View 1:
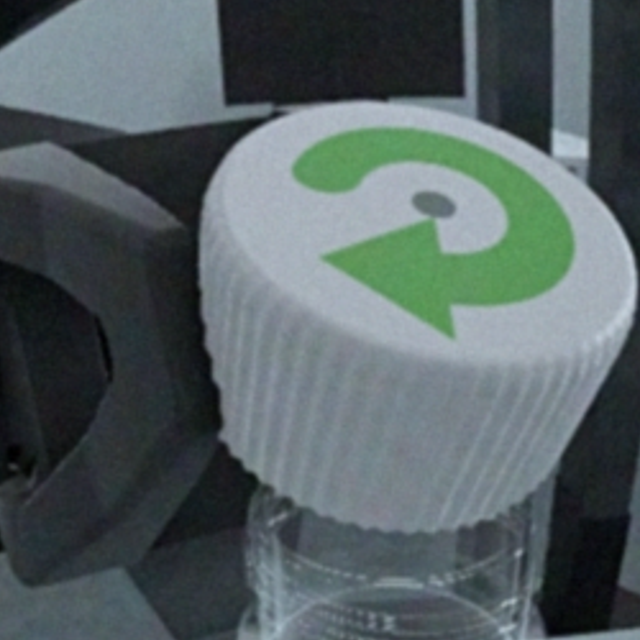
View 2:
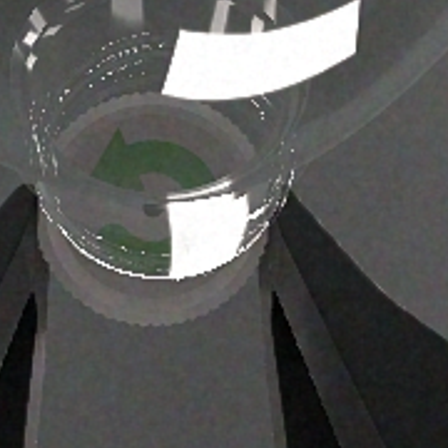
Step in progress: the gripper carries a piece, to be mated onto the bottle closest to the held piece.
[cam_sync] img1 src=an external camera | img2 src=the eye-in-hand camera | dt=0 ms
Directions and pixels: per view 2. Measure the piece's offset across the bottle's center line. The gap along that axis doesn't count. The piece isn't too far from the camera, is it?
Yes, it is.
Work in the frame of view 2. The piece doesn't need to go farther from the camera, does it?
No, it doesn't.
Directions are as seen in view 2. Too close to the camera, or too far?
Too far.
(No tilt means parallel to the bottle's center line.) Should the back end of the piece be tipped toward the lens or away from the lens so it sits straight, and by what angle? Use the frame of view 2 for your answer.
Toward the lens, 27°
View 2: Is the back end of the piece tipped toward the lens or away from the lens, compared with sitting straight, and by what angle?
Away from the lens, 27°
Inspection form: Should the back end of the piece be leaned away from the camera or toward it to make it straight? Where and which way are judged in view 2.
The back end should be leaned 27° toward the camera.
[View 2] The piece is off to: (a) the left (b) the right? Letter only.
a
